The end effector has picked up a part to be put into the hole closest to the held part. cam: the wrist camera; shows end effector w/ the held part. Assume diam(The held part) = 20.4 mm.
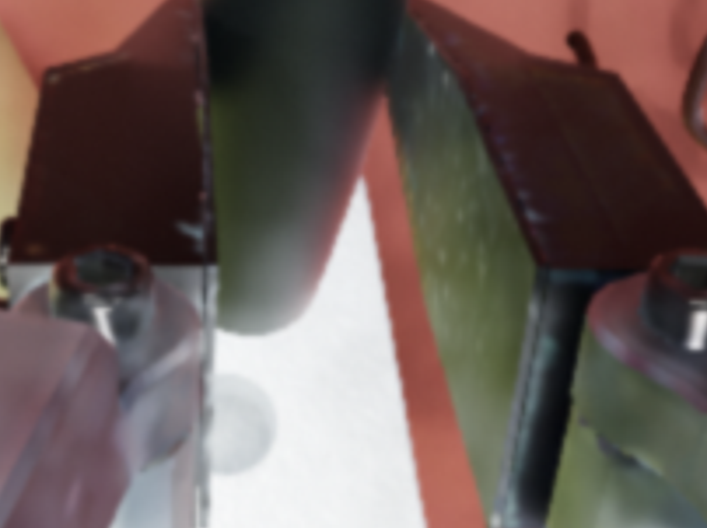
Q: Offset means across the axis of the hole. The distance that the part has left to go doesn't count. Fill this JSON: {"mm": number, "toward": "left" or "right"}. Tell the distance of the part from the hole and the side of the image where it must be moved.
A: {"mm": 2, "toward": "left"}

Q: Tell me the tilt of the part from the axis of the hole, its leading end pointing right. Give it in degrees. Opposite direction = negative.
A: -2

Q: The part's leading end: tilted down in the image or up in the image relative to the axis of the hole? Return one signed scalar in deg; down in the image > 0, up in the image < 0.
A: 8

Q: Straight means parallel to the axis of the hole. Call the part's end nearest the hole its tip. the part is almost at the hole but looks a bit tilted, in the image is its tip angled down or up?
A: its tip is angled down.

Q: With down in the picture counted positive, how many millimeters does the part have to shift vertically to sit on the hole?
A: 8 mm

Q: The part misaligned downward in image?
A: No

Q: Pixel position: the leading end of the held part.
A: [248, 270]

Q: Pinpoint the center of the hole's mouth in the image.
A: [226, 423]

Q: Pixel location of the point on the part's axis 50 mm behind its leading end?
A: [279, 94]

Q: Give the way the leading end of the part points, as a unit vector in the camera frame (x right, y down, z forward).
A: [0.00, 0.41, 0.91]

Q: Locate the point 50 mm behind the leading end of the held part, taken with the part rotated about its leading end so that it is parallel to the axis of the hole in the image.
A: [261, 156]

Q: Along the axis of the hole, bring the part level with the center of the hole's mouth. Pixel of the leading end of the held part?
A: [234, 386]
